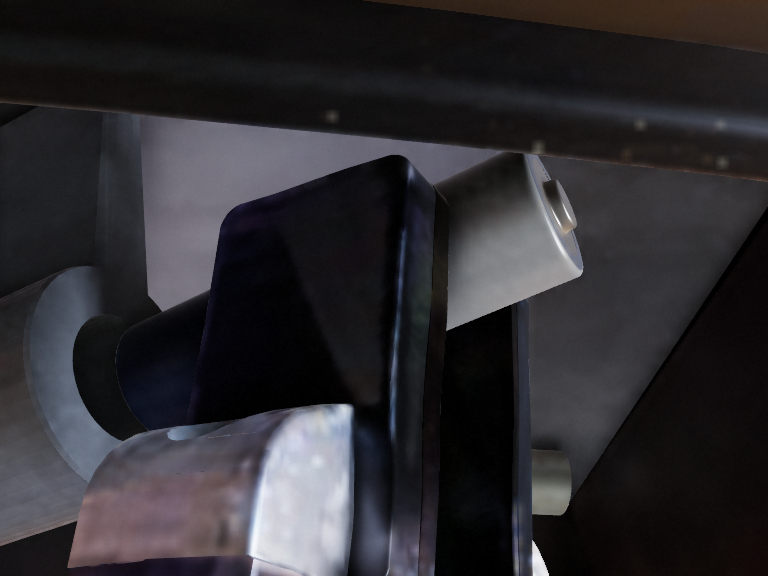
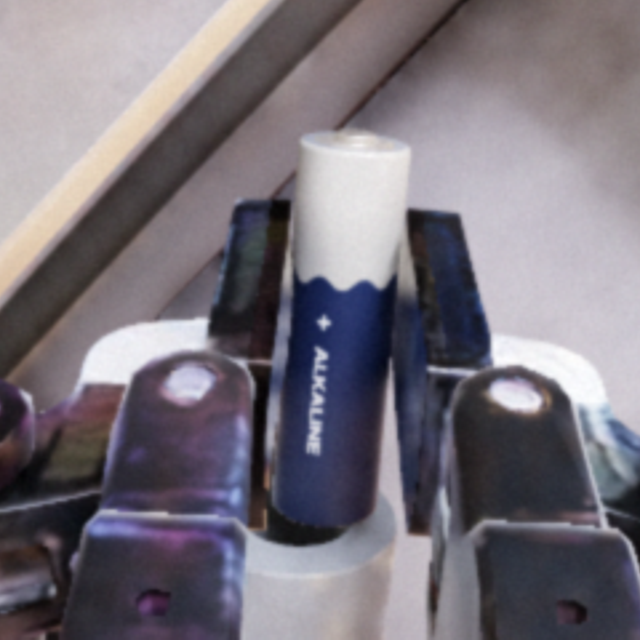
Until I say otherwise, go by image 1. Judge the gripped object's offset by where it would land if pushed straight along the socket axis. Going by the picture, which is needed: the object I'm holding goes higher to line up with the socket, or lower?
higher
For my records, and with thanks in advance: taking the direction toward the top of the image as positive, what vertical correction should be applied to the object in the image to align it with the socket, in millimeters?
+1.9 mm
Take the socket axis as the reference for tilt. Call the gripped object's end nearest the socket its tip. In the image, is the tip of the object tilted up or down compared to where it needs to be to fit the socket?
down
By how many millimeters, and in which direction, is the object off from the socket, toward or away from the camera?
3.0 mm away from the camera
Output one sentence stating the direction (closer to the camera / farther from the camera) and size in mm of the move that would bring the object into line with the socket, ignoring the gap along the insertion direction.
Move it 3.0 mm closer to the camera.
